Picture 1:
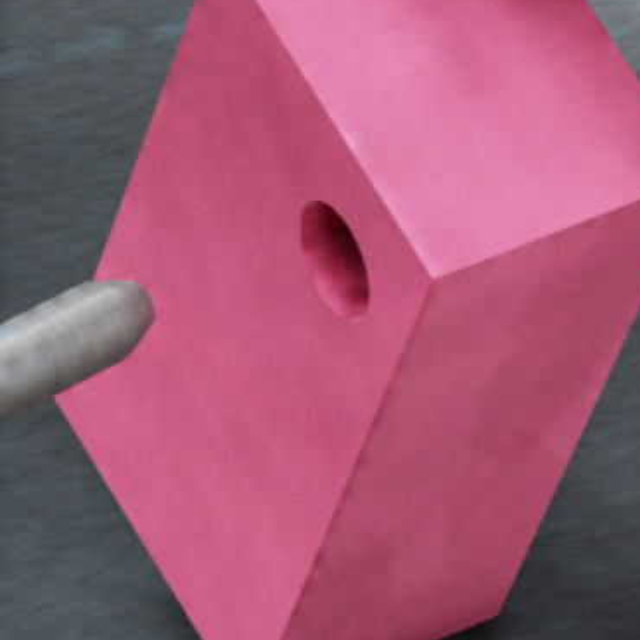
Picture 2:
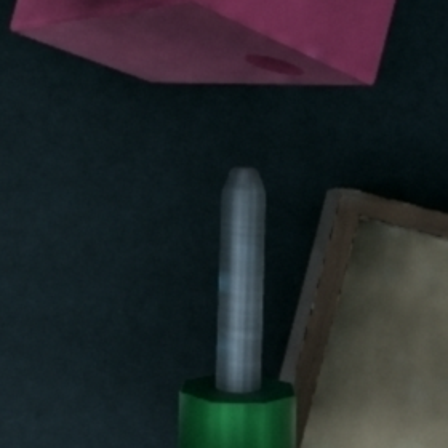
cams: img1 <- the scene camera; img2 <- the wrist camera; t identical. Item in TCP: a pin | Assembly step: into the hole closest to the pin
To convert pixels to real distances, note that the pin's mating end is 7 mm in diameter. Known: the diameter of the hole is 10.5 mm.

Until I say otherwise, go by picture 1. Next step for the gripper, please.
Swing the pin's tail end 5 degrees toward the top of the picture and 12 degrees further from the camera, pivoting on its leading end. Move the pin 2 mm toward the bottom of the picture. Then guide it straight in.
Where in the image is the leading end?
(139, 303)
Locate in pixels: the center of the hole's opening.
(334, 261)
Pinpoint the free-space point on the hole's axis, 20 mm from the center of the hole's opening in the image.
(123, 342)
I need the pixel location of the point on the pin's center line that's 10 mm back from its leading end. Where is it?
(47, 350)
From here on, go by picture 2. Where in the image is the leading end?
(244, 168)
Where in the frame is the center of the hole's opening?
(273, 65)
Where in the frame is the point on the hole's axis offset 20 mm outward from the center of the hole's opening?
(243, 182)
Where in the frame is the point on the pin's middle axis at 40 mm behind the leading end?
(237, 418)
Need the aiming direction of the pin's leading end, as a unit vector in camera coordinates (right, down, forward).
[0.03, -1.00, 0.03]
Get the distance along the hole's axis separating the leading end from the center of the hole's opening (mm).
18 mm
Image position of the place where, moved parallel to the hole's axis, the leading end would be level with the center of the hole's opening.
(271, 61)
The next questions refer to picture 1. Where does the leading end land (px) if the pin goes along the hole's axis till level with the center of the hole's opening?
(327, 231)
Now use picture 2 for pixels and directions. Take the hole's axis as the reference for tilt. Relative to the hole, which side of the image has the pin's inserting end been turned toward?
Left
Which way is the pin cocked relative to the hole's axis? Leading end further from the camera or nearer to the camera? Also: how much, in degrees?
further, 1 degree
